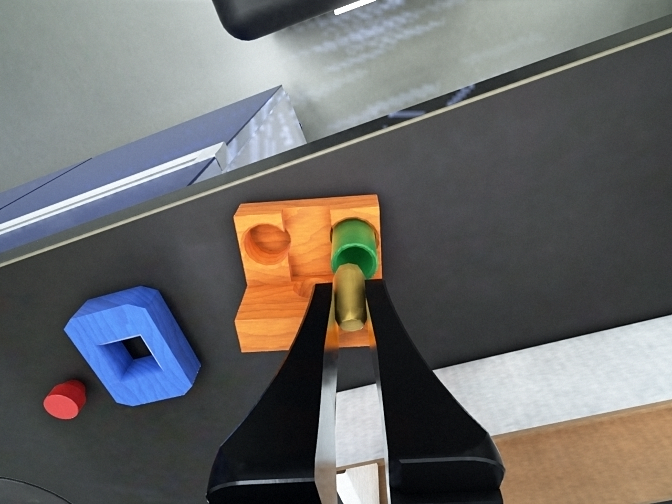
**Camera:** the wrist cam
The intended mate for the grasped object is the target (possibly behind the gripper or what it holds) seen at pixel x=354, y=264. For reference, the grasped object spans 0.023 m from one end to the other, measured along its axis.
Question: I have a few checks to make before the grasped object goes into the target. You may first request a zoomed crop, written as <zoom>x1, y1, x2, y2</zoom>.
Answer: <zoom>270, 230, 420, 380</zoom>
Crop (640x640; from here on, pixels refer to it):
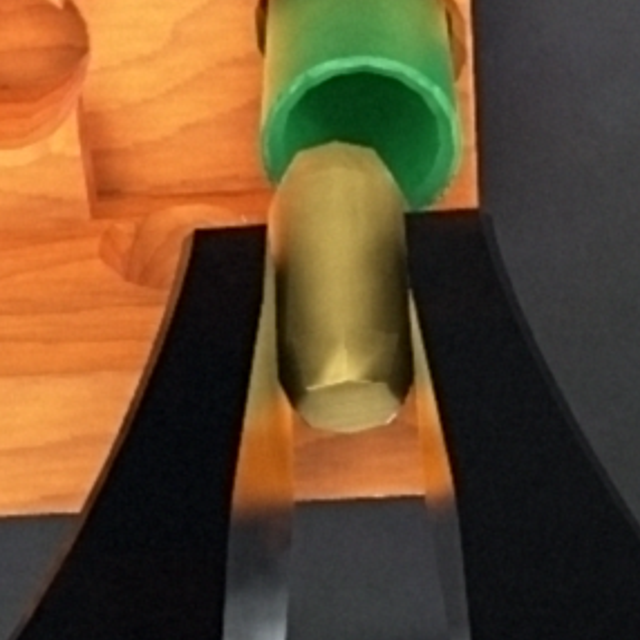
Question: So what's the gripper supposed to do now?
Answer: Swing the grasped object's tail end 24.3° to the near side, pivoting on its leading end. Move the grasped object 2.2 mm right and 1.6 mm to the far side. Then push it straight in.
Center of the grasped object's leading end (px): (336, 169)
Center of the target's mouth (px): (360, 148)
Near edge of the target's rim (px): (359, 71)
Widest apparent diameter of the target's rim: 172 px
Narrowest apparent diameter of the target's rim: 148 px
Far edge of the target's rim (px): (362, 222)
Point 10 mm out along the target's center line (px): (363, 206)
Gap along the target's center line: 6.5 mm
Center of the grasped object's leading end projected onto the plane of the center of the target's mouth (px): (335, 133)
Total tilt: 24.3°
